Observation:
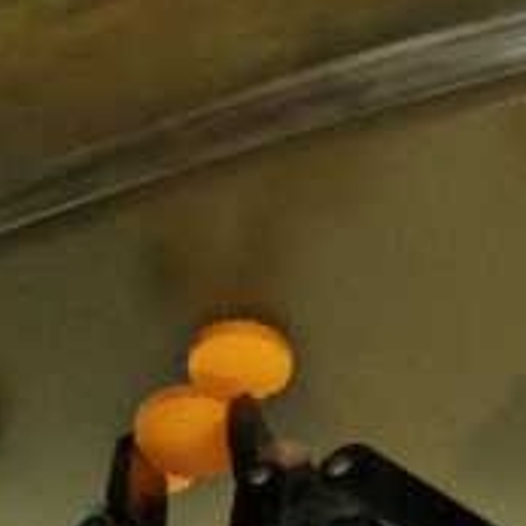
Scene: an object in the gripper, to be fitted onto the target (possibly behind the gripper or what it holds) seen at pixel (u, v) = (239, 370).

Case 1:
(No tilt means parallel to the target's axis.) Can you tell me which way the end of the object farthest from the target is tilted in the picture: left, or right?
Right
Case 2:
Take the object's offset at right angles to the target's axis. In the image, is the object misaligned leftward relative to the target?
Yes
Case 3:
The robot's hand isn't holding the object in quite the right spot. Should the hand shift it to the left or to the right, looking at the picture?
It should shift it to the right.
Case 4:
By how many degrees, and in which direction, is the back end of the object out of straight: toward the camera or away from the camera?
14°, toward the camera
